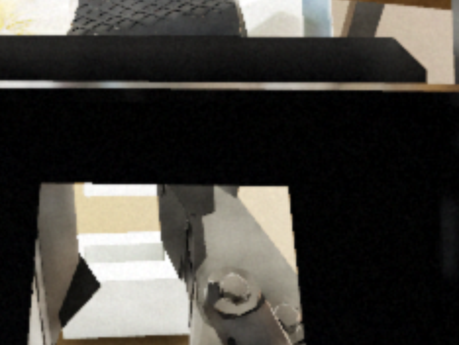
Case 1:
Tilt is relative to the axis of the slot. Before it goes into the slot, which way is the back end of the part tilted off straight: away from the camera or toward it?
The back end is tilted 14° away from the camera.
